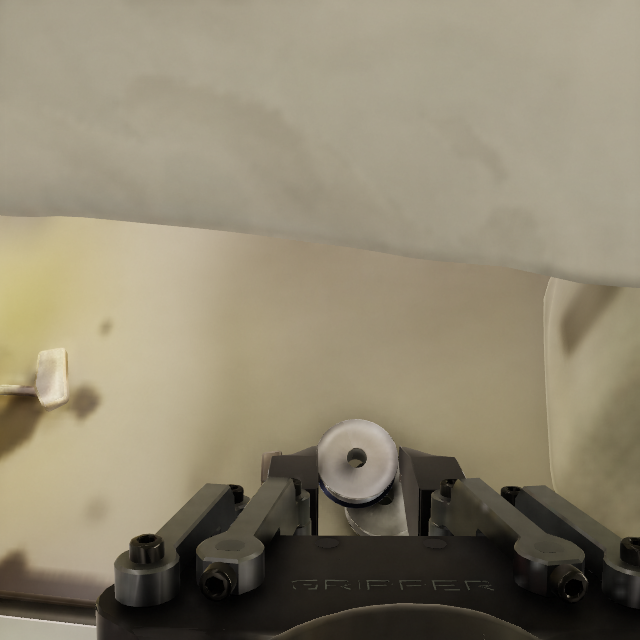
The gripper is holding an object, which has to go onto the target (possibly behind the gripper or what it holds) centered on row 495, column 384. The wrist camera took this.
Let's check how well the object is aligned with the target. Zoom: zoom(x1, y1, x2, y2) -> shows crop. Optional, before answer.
zoom(270, 380, 470, 580)
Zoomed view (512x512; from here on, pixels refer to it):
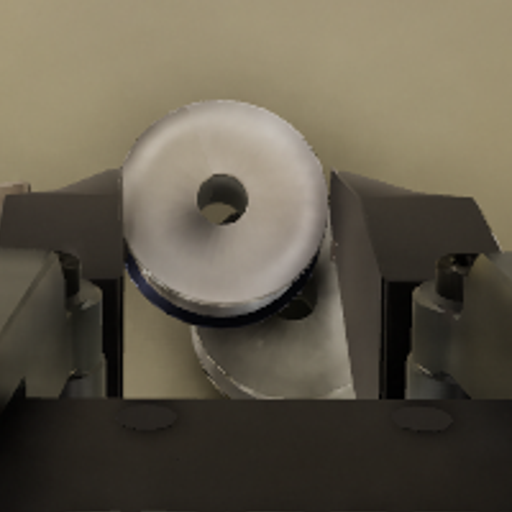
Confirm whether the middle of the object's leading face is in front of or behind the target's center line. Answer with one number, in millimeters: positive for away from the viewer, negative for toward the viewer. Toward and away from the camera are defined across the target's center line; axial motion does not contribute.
7.7
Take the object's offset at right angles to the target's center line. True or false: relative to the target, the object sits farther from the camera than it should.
True
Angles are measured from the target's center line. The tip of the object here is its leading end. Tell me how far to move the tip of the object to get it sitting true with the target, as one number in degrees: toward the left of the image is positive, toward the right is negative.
-3°
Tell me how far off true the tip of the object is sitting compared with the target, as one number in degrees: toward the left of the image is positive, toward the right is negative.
3°
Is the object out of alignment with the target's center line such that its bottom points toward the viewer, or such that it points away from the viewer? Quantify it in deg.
1° away
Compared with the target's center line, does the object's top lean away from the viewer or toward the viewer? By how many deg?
1° toward
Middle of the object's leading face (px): (218, 228)
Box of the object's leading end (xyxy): [117, 132, 320, 329]
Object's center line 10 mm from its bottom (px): (222, 201)
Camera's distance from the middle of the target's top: 23.8 cm
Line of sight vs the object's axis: 19°
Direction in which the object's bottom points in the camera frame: [0.00, 0.50, 0.86]
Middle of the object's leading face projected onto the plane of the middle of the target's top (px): (218, 232)
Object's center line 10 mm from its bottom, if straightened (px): (217, 199)
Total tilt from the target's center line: 3°
